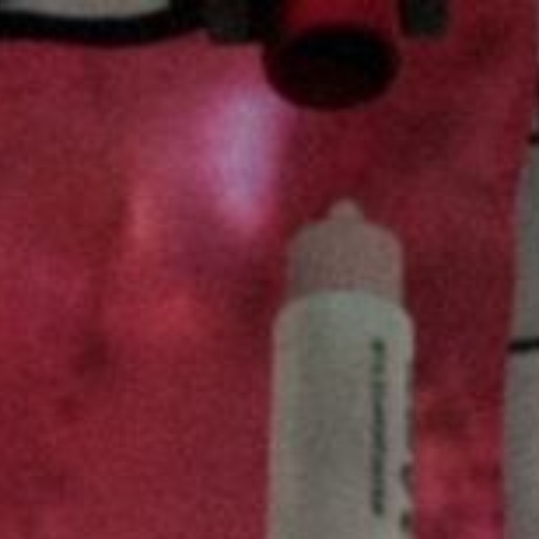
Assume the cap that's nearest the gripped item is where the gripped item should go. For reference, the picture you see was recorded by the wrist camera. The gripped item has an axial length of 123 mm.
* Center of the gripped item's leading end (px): (345, 203)
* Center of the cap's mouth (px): (333, 69)
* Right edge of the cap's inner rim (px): (393, 64)
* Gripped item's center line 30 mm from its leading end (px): (341, 446)
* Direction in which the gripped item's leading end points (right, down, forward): [0.01, -0.95, 0.32]
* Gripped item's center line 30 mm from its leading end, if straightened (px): (365, 443)
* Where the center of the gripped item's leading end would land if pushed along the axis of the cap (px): (334, 65)
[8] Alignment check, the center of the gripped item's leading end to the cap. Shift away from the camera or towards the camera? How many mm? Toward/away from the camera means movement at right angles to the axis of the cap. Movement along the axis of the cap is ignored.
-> Away, 0.6 mm
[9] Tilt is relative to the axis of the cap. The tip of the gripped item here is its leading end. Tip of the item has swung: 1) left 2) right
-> 2
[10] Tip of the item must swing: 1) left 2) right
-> 1
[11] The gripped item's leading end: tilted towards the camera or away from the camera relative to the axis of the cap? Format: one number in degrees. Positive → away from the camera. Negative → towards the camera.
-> -1
